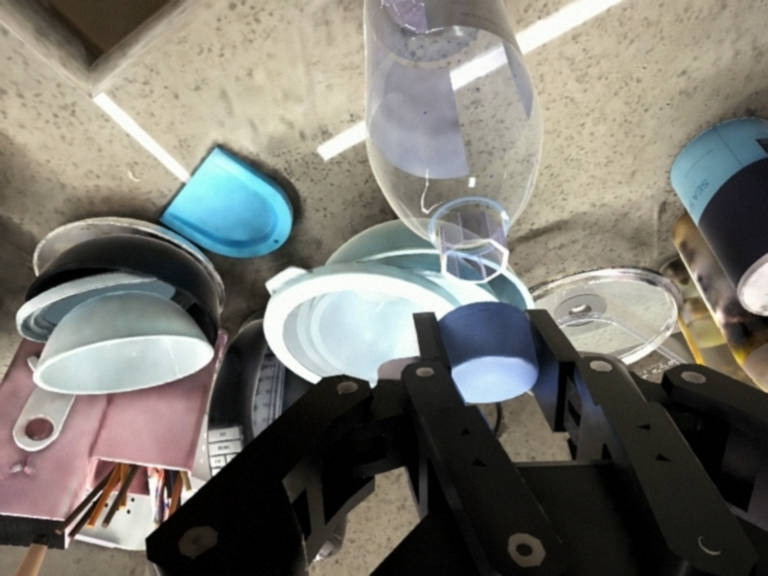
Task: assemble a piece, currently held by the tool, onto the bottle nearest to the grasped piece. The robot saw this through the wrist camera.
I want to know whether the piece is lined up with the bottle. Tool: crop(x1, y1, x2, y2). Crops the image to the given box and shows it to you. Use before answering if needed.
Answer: crop(340, 170, 580, 410)
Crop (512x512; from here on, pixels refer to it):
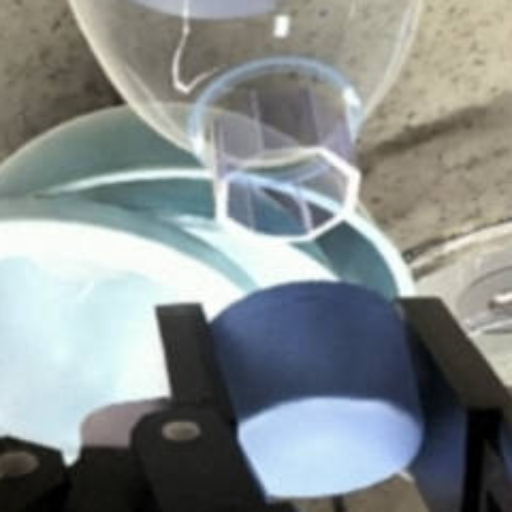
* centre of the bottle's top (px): (287, 197)
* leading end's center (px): (300, 340)
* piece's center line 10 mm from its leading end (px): (309, 398)
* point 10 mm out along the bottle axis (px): (294, 242)
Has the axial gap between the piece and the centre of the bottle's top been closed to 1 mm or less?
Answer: no
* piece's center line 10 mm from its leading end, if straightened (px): (309, 397)
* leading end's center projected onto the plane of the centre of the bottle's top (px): (275, 192)
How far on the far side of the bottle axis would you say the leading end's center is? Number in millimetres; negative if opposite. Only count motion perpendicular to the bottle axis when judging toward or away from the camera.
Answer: -1.6
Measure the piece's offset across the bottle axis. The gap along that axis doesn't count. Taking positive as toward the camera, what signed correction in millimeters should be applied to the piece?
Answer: -1.6 mm
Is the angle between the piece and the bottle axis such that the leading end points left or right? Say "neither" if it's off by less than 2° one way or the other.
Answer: neither
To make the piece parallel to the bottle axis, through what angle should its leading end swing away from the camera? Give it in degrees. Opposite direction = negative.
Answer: 1
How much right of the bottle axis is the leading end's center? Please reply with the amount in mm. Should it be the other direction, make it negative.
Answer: -1.7
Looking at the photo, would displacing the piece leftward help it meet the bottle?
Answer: No
